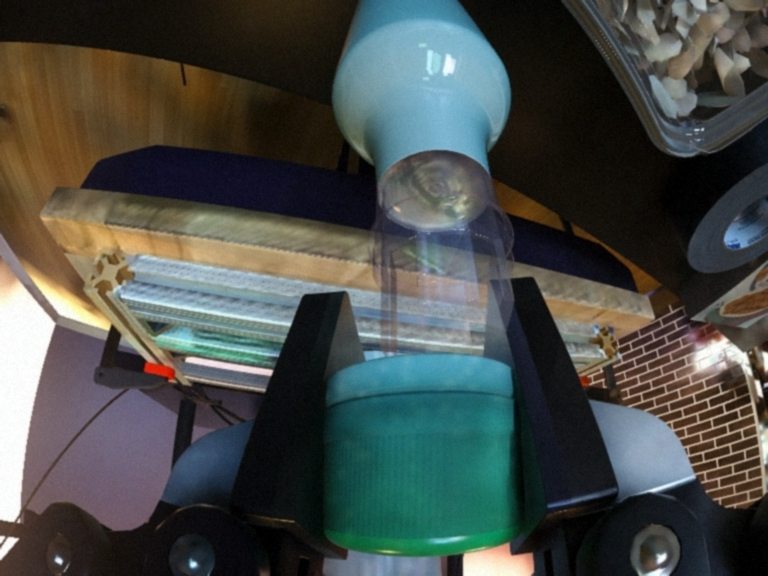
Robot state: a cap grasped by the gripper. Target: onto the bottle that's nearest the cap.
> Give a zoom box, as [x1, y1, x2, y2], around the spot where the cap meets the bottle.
[240, 196, 620, 576]
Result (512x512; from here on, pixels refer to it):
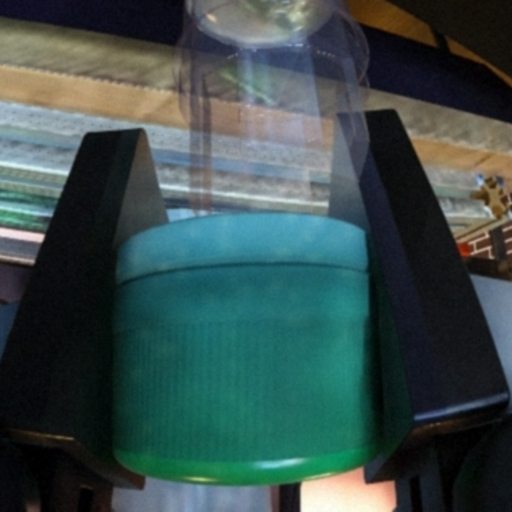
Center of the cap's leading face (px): (245, 259)
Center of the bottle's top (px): (283, 211)
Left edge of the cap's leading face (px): (121, 262)
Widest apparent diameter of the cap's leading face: 257 px
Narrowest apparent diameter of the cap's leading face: 78 px
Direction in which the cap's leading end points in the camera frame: [0.01, -0.83, 0.55]
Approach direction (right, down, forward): [0.01, -0.86, 0.51]
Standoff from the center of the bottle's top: 5.5 mm
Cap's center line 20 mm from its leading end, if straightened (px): (248, 458)
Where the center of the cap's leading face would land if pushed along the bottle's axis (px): (243, 208)
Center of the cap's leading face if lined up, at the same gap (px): (287, 260)
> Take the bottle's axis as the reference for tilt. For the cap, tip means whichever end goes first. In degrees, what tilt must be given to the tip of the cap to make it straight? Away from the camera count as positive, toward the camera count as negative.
-3°
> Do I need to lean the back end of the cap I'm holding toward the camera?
No.
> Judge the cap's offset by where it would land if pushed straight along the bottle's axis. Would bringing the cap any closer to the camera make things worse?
Yes
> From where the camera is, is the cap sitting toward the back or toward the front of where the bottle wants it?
front
